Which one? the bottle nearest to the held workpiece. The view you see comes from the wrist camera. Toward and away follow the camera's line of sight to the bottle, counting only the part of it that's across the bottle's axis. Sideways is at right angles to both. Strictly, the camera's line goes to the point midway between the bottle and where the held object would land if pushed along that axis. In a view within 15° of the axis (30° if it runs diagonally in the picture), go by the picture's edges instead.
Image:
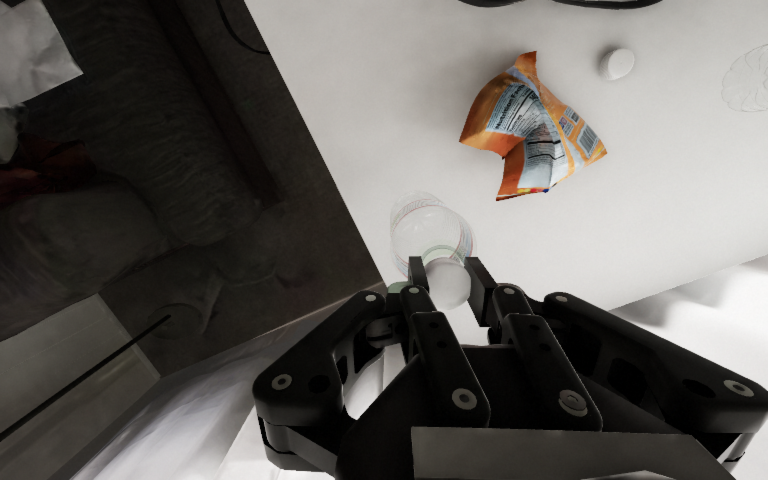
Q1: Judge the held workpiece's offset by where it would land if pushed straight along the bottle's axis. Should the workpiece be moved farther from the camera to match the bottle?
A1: No
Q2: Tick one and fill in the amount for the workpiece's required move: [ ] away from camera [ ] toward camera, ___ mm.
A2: Toward camera, 1.7 mm
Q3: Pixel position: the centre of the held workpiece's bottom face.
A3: (443, 280)
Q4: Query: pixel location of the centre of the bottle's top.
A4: (441, 267)
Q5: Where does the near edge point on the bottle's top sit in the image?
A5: (432, 247)
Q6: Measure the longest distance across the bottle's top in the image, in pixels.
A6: 47 px
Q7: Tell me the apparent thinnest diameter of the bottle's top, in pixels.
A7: 42 px
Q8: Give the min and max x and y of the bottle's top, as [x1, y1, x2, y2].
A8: [418, 245, 464, 288]
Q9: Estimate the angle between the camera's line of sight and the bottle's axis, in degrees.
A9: 23°
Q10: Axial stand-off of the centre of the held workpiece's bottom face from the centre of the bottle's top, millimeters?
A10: 14.0 mm
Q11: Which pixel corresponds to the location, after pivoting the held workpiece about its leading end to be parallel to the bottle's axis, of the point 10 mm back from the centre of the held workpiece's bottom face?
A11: (446, 288)
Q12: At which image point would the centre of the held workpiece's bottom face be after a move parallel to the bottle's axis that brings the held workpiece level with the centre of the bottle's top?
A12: (439, 271)
